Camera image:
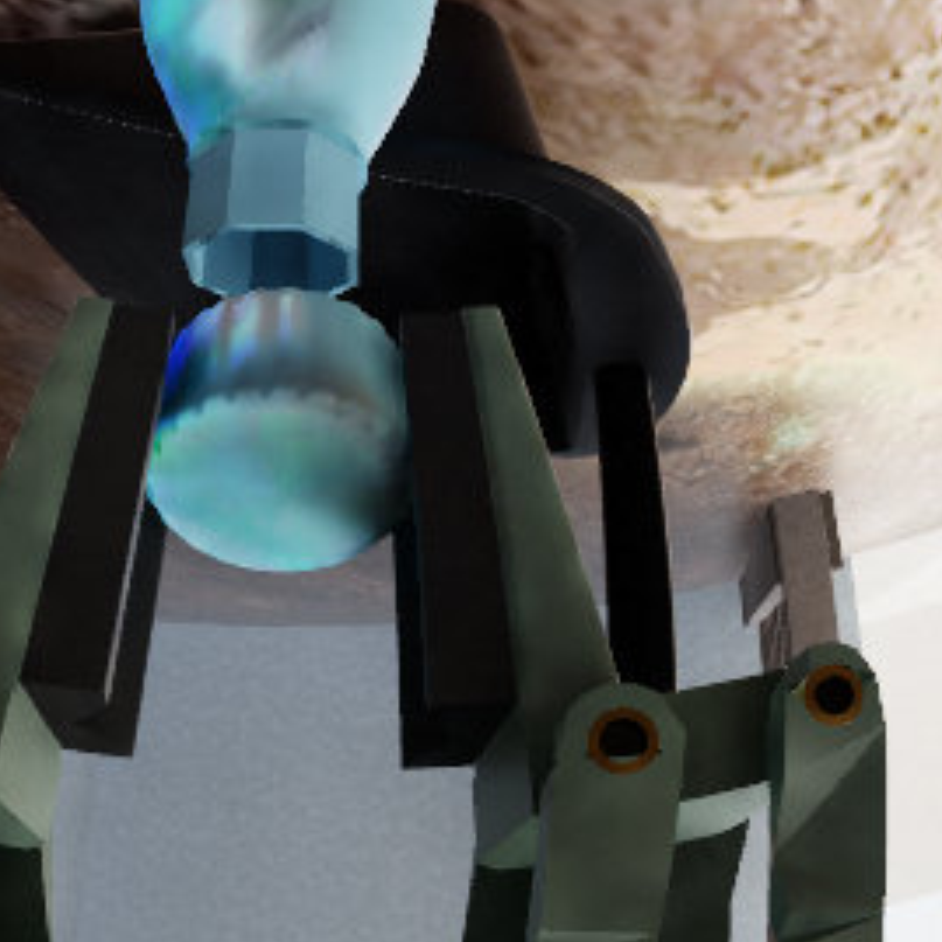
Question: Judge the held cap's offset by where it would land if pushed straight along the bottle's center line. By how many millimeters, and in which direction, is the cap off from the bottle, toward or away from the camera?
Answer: 3 mm toward the camera
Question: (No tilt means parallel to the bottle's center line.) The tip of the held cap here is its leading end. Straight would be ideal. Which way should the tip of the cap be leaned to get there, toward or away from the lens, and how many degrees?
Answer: Toward the lens, 31°
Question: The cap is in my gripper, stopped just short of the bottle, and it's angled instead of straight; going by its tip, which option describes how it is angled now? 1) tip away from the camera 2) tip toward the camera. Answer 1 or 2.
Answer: 1
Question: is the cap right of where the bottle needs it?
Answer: yes
